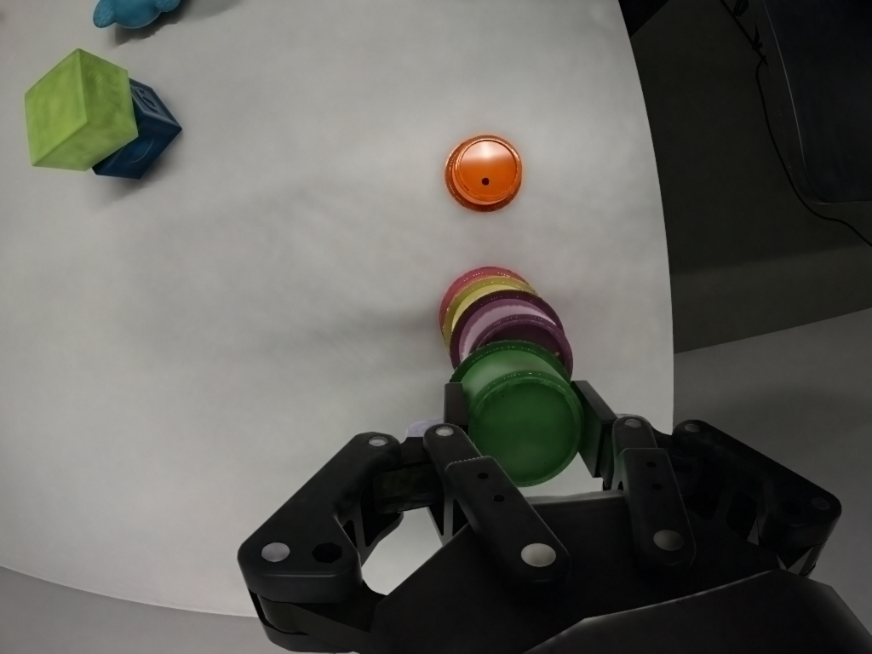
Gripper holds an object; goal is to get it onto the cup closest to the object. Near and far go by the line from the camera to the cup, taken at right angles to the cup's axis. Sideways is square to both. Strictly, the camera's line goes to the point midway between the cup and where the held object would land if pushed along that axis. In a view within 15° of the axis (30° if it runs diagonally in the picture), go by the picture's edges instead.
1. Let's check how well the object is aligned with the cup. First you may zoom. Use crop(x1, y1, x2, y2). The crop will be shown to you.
crop(370, 300, 610, 540)
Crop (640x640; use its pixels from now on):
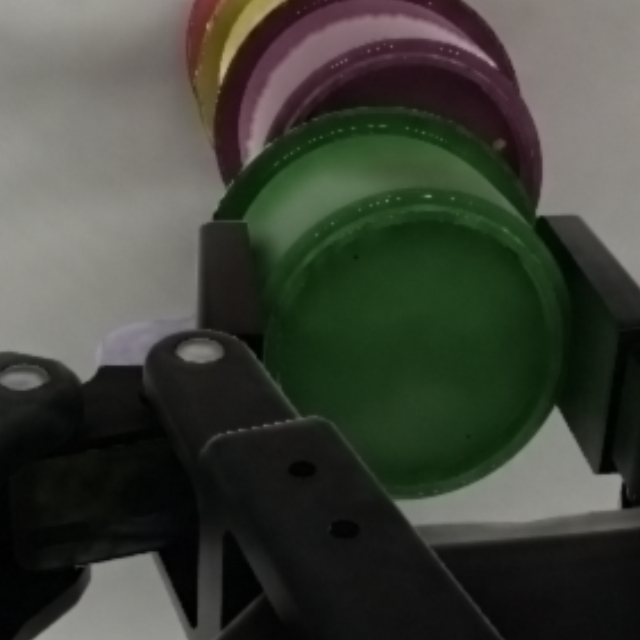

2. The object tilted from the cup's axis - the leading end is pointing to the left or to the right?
Left

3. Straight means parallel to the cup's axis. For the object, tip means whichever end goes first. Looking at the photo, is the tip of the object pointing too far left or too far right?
It's pointing too far left.

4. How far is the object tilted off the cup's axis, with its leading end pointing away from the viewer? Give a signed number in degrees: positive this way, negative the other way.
5

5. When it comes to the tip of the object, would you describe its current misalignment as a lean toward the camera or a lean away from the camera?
Away

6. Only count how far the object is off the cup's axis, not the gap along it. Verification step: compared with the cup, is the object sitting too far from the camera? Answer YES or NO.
YES

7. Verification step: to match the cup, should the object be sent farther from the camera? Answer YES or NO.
NO

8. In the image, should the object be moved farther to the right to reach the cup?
Yes

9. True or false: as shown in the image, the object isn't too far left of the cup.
False

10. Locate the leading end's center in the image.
(373, 278)

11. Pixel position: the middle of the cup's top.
(406, 187)

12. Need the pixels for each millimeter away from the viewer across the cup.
5.9

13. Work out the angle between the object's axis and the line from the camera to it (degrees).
19

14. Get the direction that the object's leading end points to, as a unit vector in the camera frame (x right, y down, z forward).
[0.00, -0.11, 0.99]

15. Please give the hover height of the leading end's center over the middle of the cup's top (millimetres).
5.7

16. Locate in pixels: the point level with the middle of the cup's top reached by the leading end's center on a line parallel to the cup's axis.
(368, 265)

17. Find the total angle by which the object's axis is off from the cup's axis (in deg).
5

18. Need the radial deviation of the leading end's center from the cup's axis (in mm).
14.1
